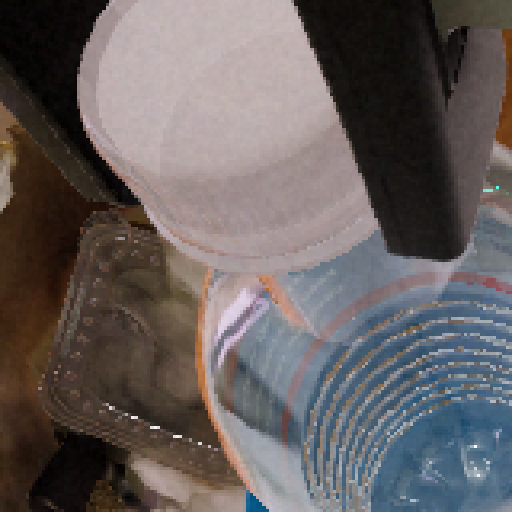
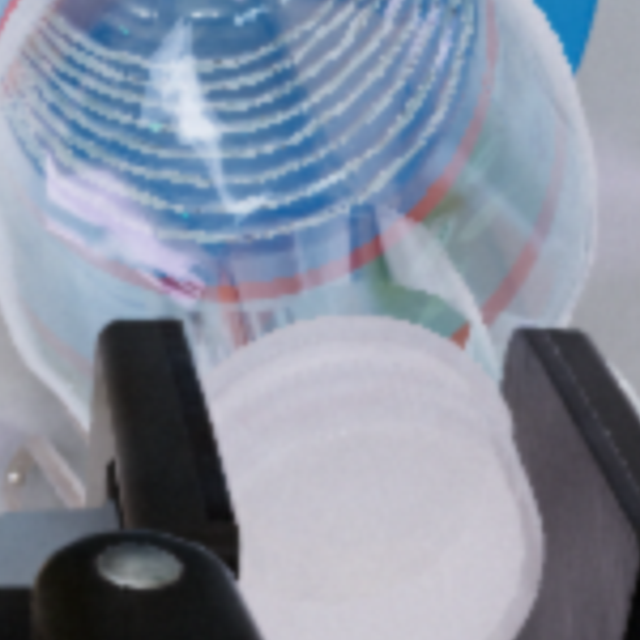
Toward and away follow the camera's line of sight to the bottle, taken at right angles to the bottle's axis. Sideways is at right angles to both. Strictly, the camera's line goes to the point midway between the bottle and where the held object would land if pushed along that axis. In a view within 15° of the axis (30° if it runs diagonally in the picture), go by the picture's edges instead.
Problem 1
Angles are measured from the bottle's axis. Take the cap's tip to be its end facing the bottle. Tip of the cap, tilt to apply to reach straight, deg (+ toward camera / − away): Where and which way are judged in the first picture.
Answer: 1.8°

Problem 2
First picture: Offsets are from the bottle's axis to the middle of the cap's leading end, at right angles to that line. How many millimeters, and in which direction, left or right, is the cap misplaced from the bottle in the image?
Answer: 3 mm, left

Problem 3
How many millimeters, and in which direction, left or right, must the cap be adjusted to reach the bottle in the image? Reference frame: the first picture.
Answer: 3 mm, right

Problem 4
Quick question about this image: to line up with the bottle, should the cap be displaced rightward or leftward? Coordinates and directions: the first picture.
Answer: It should be displaced rightward.
